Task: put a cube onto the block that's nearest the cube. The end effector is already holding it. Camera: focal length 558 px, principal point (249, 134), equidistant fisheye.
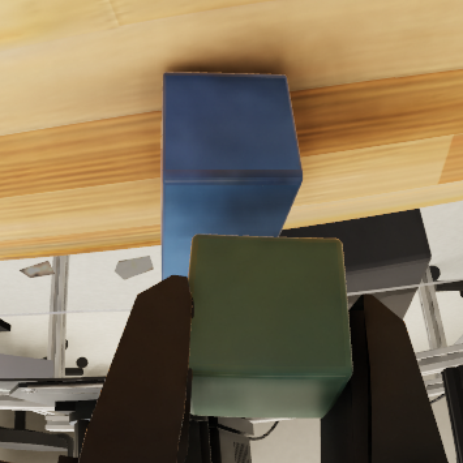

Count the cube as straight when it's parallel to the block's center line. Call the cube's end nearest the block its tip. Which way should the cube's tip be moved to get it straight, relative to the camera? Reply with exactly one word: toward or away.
toward

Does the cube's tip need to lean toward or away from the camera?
It needs to lean toward the camera.

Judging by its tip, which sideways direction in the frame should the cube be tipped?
Left

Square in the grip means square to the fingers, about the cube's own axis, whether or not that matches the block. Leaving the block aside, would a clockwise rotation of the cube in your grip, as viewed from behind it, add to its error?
No

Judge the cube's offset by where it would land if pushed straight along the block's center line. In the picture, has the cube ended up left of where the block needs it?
No

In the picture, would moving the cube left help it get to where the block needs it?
Yes

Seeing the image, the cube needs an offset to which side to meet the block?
The left

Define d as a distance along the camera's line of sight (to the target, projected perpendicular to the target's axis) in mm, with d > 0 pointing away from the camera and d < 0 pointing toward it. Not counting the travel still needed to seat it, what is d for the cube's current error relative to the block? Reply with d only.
-9.7

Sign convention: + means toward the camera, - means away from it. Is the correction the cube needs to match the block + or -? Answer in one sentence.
The correction is -.

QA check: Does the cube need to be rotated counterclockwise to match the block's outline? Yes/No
No

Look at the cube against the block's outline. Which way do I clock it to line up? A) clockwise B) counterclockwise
A

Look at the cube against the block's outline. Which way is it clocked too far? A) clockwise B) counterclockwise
B
